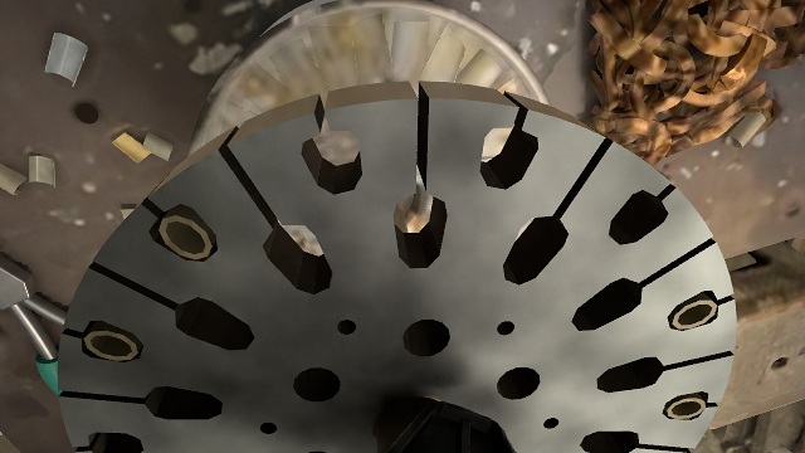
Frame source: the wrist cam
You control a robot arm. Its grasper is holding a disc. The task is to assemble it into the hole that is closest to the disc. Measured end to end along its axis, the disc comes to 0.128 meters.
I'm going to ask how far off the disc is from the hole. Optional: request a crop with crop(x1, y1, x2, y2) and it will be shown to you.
crop(290, 160, 470, 340)
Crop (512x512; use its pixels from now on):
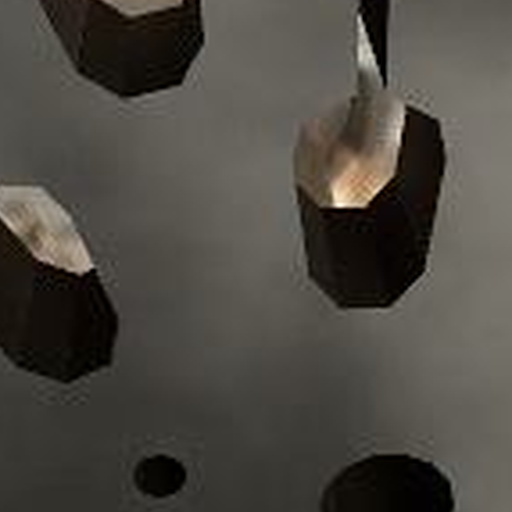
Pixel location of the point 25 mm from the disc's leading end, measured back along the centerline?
(286, 267)
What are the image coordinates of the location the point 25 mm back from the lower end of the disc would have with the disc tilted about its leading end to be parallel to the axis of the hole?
(303, 262)
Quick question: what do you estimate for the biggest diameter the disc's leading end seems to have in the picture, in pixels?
105 px
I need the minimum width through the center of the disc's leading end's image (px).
93 px
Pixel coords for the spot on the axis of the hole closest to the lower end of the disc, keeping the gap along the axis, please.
(272, 124)
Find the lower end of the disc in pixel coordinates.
(272, 165)
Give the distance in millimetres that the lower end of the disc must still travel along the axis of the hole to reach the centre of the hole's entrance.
3.3 mm
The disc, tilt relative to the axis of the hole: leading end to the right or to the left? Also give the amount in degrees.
Right, 4°
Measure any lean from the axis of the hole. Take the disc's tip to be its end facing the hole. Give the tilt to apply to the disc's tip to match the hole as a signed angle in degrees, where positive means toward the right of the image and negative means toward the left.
-4°
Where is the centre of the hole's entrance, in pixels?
(268, 114)
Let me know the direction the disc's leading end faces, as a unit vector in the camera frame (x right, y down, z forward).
[-0.09, -0.46, 0.88]
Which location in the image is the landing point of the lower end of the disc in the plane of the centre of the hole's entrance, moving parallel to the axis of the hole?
(269, 154)
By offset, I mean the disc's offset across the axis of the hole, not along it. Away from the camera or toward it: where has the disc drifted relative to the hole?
Away from it
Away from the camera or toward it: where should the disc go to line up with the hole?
Toward it
